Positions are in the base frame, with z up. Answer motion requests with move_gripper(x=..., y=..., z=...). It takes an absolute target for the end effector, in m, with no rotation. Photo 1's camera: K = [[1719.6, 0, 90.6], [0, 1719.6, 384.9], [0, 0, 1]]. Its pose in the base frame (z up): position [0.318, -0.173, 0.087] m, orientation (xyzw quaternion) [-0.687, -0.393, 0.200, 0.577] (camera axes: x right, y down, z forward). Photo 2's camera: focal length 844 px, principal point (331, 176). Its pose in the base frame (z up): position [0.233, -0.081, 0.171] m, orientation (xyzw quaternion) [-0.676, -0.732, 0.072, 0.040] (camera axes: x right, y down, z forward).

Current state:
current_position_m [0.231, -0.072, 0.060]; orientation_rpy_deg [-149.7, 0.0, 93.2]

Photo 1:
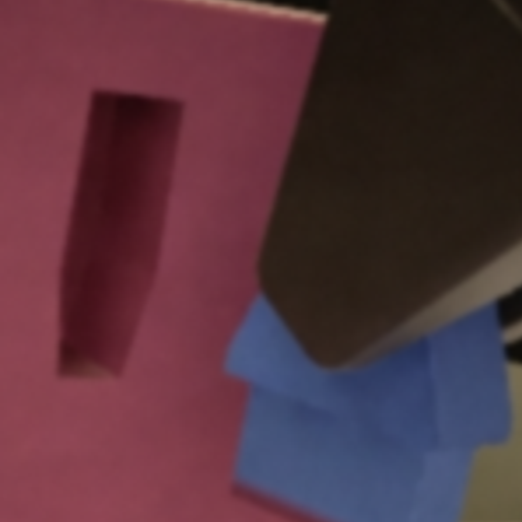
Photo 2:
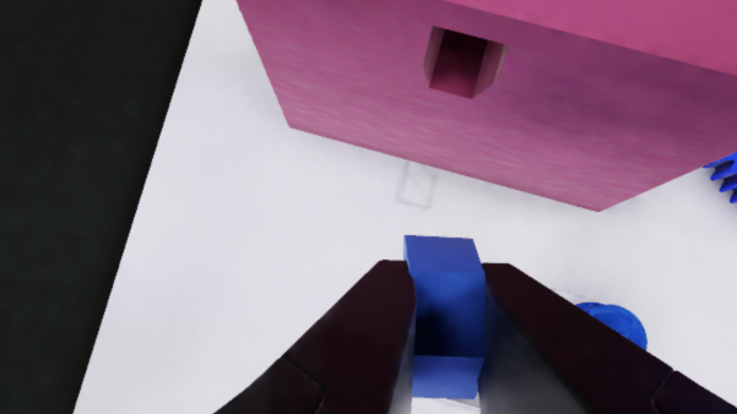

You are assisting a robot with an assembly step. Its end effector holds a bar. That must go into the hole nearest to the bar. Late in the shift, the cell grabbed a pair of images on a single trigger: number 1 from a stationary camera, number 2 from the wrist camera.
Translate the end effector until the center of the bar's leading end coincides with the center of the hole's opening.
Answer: move_gripper(x=0.208, y=-0.071, z=0.063)
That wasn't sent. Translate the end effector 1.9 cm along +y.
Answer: move_gripper(x=0.231, y=-0.053, z=0.060)
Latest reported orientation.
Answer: [-149.7, 0.0, 93.2]
